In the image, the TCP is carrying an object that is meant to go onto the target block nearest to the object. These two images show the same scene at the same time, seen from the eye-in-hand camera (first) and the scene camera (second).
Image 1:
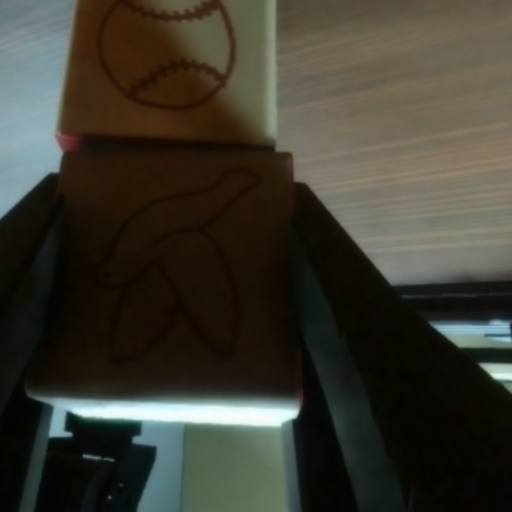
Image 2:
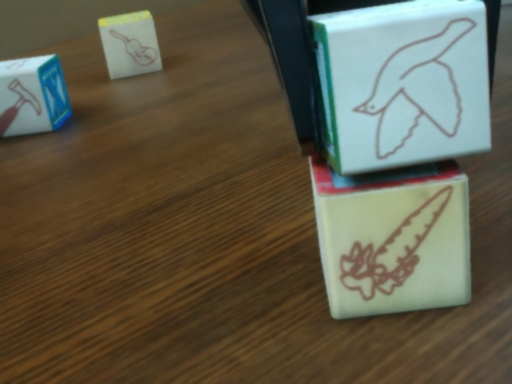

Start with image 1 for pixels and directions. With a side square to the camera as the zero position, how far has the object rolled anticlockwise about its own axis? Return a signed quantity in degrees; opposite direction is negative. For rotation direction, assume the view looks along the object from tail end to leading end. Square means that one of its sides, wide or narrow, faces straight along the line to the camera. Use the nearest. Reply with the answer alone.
7

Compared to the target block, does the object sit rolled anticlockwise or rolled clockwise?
anticlockwise

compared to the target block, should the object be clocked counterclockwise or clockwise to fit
clockwise

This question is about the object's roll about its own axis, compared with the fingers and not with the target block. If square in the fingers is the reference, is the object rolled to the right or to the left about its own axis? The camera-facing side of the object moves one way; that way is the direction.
left

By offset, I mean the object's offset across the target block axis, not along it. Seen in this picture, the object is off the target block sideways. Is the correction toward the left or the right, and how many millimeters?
Toward the left, 3.2 mm

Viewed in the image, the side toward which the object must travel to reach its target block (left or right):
Left

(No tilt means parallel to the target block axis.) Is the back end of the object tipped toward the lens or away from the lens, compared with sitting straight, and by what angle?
Toward the lens, 6°

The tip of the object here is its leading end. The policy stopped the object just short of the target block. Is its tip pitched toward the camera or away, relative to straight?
Its tip is pitched away from the camera.
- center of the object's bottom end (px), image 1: (186, 186)
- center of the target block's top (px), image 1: (166, 171)
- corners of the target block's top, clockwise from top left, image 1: (49, 134), (278, 147), (256, 200), (79, 190)
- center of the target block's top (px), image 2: (381, 161)
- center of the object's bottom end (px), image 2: (395, 150)
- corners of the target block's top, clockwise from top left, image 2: (307, 147), (435, 130), (471, 178), (317, 198)
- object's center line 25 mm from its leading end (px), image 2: (386, 32)
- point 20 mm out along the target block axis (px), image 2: (374, 71)
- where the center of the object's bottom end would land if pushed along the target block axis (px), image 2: (396, 159)
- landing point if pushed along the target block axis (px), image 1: (187, 172)
